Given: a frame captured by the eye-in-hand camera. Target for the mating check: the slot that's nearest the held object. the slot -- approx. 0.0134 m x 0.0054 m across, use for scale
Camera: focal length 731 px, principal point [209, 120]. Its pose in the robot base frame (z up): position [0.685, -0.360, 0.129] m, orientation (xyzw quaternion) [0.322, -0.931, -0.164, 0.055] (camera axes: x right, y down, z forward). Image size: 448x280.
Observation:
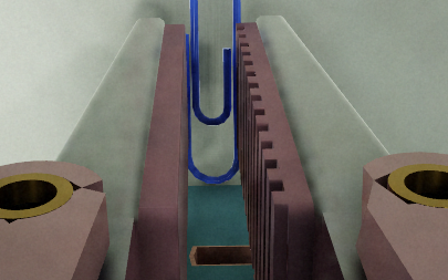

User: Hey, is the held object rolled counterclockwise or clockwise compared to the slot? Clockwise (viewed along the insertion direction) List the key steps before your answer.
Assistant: Across its leading end, its midline runs from [192, 182] to [233, 184]
Matched to the slot, that would run from [192, 184] to [234, 183]
So it's rolled about 9° clockwise
Answer: clockwise
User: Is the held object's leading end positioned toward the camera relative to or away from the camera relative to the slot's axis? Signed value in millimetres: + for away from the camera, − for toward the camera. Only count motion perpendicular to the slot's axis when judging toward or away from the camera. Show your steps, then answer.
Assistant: Leading end at [213, 183], slot at [236, 255]
Gap along the axis ≈ 11.3 mm
Pushed straight in, it lands at [214, 247]
Its miss has a component of 8.1 px away from the camera
Scale that way ≈ 3.17 px/mm
Offset = 8.1 / 3.17 = 2.6 mm
Answer: 2.6
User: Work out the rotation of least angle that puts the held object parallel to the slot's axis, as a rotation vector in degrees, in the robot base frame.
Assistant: [-3, -2, 0]
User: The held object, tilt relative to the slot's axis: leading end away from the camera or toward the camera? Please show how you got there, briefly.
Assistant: If it were straight, the held object would be seen about 65° from end-on
It's seen about 69° from end-on
Its back end leans 69 - 65 = 4° away from the camera, so its leading end points toward the camera
Answer: toward
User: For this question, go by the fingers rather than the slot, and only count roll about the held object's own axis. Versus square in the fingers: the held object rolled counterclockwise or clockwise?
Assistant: clockwise
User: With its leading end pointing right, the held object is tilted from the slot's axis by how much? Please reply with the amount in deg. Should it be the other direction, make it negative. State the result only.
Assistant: 0
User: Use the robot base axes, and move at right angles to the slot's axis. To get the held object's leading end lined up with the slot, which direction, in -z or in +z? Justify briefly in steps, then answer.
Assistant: Move right ≈ 3.4 mm, along [-0.77, -0.63, 0.01]
Move away from the camera ≈ -2.6 mm, along [-0.01, -0.01, -1.00]
z: 3.4 × 0.01 + -2.6 × -1.0 = 2.6 mm
Answer: +z
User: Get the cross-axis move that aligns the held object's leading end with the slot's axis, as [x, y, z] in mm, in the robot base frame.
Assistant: [-2.6, -2.2, 2.6]
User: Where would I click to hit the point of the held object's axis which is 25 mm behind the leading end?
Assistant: [210, 24]
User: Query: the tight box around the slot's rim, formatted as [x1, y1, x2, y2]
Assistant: [193, 245, 279, 264]
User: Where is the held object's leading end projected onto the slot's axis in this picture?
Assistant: [235, 190]
